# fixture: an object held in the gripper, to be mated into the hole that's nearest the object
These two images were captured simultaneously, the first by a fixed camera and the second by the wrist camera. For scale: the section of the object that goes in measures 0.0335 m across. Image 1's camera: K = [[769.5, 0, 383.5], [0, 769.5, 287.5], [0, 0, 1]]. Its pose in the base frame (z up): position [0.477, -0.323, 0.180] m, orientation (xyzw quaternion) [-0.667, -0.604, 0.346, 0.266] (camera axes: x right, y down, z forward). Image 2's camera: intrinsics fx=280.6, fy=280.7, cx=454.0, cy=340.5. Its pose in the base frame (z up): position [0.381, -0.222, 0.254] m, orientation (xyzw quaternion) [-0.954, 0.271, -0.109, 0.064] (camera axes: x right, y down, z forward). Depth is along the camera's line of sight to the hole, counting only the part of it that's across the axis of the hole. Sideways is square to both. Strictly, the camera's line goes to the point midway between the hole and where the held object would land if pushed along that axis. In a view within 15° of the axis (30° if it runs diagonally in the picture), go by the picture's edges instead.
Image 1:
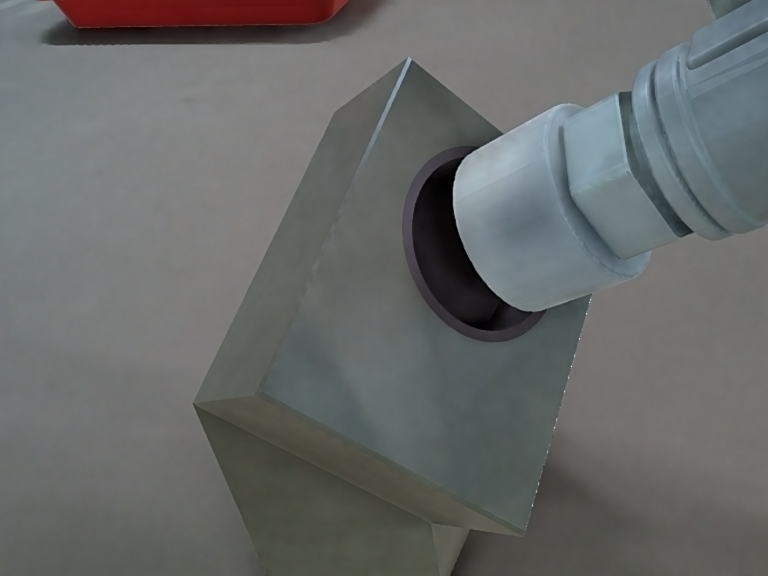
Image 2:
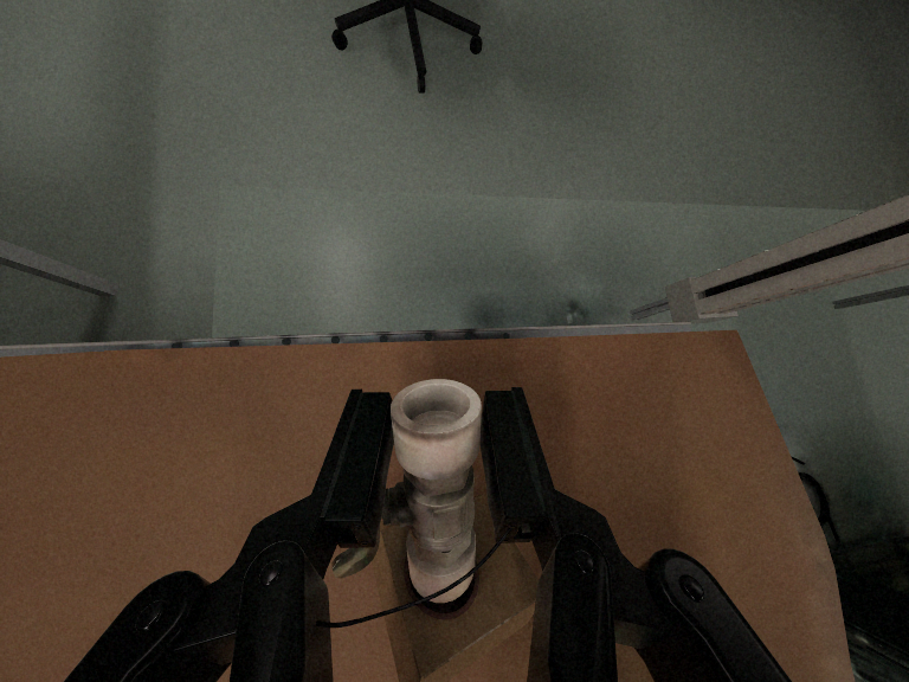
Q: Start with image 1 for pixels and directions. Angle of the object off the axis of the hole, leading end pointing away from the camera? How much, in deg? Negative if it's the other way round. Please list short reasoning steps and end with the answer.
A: If it were straight, the object would be seen about 44° from end-on
It's seen about 58° from end-on
Its back end leans 58 - 44 = 14° away from the camera, so its leading end points towards the camera
So: -14
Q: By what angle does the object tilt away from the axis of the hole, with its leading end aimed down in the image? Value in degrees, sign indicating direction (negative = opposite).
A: 4
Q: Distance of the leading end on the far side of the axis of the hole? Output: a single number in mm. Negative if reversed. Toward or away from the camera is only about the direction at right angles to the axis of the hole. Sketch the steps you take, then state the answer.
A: Image 1: leading end at (509, 230), hole at (485, 242)
Image 2: leading end at (442, 562), hole at (442, 569)
Let g be the gap along the axis, d the offset away from image 1's camera, and s the offset downward in image 1
s ≈ -0.8 mm
In image 1 it looks 5.2 mm out along the axis: 0.67 g + 0.74 d = 5.2
In image 2 it looks -1.3 mm across the axis (right is positive): -0.99 d - 0.12 s = -1.3
Solving: g = 6.2 mm, d = 1.4 mm
So: 1.4
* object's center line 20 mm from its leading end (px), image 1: (598, 190)
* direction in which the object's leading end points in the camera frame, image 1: [-0.68, 0.30, 0.67]
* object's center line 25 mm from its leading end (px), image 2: (441, 531)
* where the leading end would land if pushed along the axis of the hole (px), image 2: (439, 569)
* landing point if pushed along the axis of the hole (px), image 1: (489, 237)
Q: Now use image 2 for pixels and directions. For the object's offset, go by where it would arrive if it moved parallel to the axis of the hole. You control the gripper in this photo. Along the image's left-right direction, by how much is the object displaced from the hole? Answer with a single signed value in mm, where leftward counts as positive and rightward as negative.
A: +1.3 mm
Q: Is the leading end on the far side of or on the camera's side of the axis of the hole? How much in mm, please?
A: 0.9 mm to the camera's side
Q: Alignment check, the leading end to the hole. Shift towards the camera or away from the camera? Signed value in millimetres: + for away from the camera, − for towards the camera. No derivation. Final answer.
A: 0.9
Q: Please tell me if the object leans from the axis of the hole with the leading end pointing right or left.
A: right
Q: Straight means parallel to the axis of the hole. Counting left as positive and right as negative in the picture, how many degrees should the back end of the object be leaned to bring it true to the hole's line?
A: -13°
